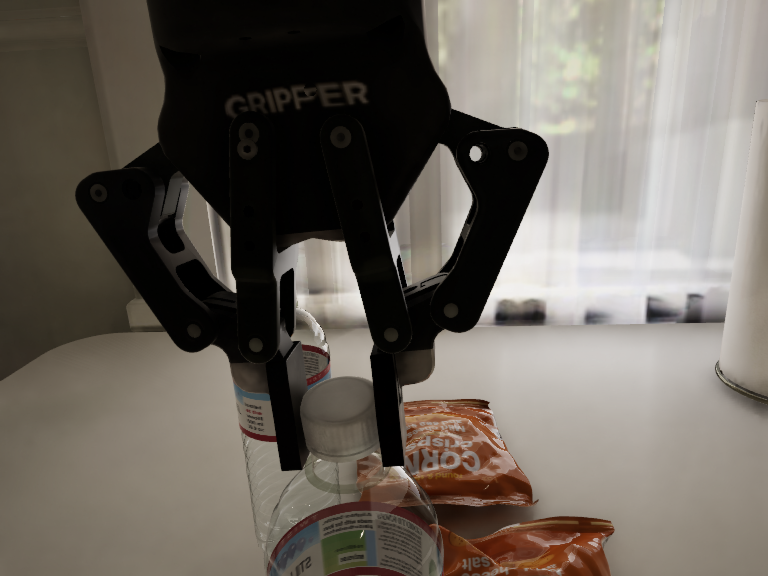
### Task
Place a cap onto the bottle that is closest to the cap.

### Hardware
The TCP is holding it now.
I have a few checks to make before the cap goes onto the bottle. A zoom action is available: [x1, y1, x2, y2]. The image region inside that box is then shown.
[250, 370, 420, 540]
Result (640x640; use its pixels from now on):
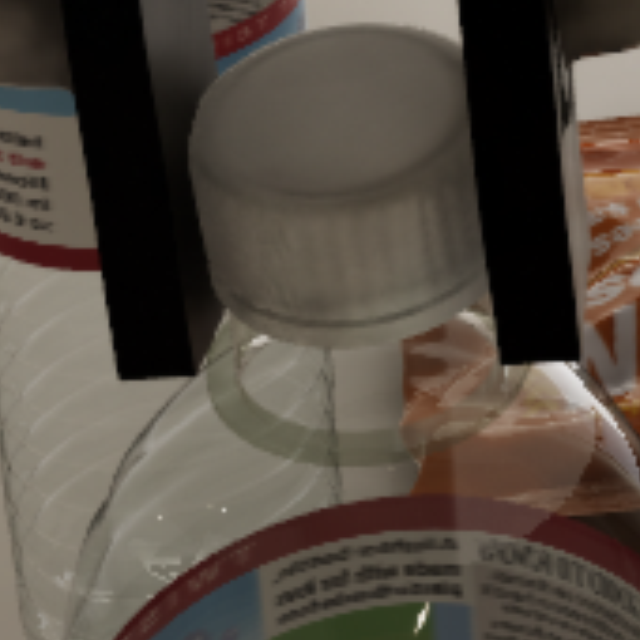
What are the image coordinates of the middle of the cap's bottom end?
(364, 236)
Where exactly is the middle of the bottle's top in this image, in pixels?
(368, 347)
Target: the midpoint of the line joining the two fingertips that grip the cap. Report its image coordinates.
(366, 321)
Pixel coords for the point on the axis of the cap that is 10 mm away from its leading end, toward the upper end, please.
(348, 147)
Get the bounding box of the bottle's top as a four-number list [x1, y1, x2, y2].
[205, 257, 530, 452]
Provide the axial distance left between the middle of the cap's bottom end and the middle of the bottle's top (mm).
12
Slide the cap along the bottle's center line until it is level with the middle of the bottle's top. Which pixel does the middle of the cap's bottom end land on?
(372, 347)
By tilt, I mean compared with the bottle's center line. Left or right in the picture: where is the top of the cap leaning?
Left
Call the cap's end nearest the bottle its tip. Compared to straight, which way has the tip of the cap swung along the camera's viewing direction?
Away from the camera
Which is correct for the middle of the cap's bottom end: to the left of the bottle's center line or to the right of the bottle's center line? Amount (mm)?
0 mm
